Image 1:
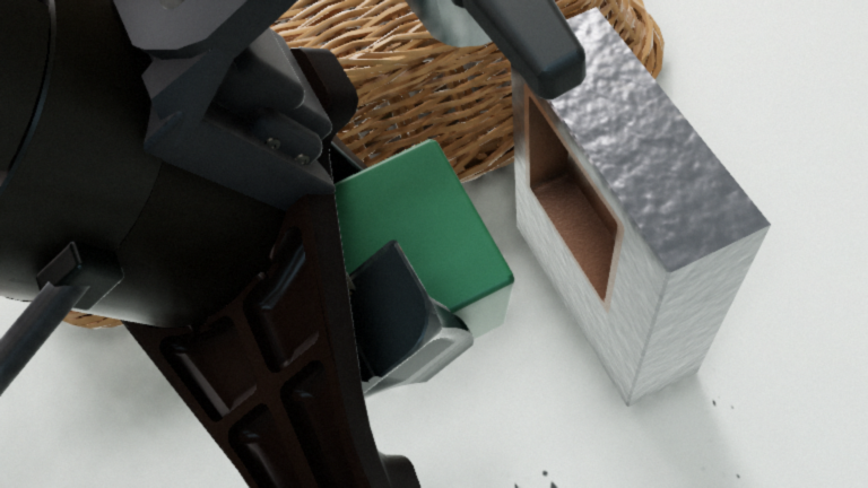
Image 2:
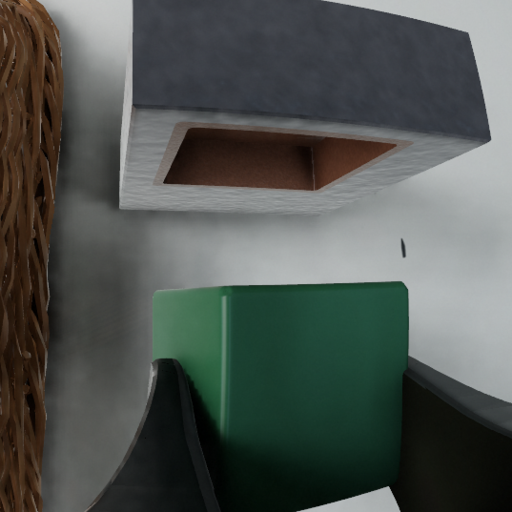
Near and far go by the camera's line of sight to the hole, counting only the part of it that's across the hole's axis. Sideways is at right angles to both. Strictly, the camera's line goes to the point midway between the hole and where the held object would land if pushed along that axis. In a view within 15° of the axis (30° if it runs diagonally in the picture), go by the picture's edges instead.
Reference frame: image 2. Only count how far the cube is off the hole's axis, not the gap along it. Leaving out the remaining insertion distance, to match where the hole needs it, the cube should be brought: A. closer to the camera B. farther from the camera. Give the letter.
B

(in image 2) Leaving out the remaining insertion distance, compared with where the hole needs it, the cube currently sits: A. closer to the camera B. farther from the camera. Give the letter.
A

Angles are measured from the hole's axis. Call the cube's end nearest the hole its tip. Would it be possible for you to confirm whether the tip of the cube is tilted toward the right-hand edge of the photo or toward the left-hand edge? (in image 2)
It is tilted toward the left-hand edge.

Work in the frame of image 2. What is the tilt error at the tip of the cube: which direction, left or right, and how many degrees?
Left, 1.6°
